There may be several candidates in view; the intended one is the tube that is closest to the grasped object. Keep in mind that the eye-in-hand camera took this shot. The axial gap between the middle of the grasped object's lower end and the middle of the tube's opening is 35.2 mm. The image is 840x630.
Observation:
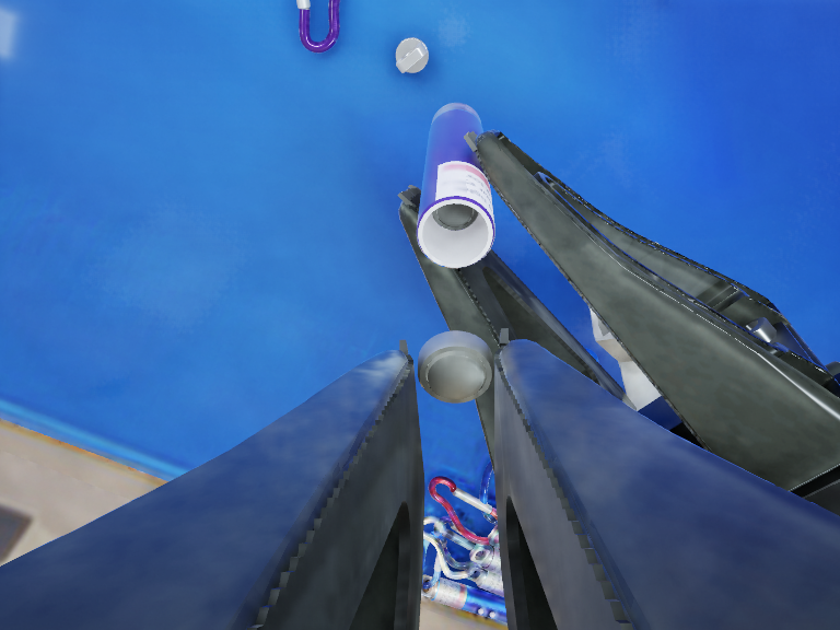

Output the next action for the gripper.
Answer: It's lined up and straight, so guide it straight in.
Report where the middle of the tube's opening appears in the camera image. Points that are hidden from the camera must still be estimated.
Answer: (455, 234)
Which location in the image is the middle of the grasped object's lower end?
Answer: (455, 359)
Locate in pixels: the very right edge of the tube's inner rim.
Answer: (488, 233)
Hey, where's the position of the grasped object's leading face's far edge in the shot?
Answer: (455, 389)
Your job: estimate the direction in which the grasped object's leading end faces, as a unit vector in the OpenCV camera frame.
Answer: [0.03, -0.54, 0.84]
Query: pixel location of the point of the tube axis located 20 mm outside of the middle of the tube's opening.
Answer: (456, 294)
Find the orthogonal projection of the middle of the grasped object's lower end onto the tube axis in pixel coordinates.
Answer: (458, 357)
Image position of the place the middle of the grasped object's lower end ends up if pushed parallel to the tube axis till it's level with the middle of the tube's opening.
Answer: (453, 235)
